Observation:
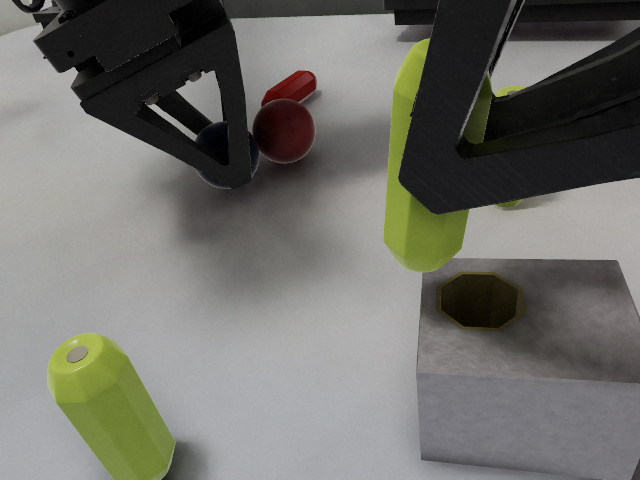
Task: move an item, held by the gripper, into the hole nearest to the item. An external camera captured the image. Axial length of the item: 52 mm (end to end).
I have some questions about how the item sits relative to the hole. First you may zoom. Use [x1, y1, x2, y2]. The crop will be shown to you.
[280, 130, 570, 420]
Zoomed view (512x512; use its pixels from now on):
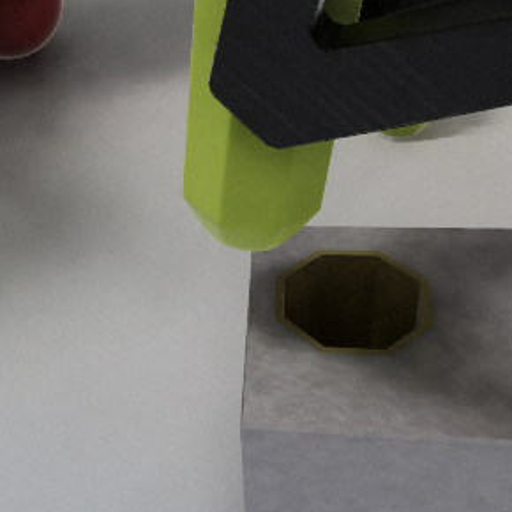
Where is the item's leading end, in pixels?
(246,222)
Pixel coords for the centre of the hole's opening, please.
(351,299)
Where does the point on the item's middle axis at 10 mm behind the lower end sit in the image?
(253,167)
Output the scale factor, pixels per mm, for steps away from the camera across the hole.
4.6
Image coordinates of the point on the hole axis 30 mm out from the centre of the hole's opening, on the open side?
(360,132)
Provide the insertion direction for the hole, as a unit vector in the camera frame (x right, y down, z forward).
[0.15, 0.79, 0.59]
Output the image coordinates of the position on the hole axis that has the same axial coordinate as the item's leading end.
(355,218)
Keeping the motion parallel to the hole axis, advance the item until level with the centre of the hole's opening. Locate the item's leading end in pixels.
(249,300)
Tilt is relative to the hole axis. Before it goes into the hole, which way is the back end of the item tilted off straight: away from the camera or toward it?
The back end is tilted 1.8° toward the camera.
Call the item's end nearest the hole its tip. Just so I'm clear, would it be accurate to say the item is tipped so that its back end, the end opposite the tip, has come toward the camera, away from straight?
Yes
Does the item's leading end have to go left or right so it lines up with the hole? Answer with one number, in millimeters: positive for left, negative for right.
-15
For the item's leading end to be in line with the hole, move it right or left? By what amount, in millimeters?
Right, 15 mm
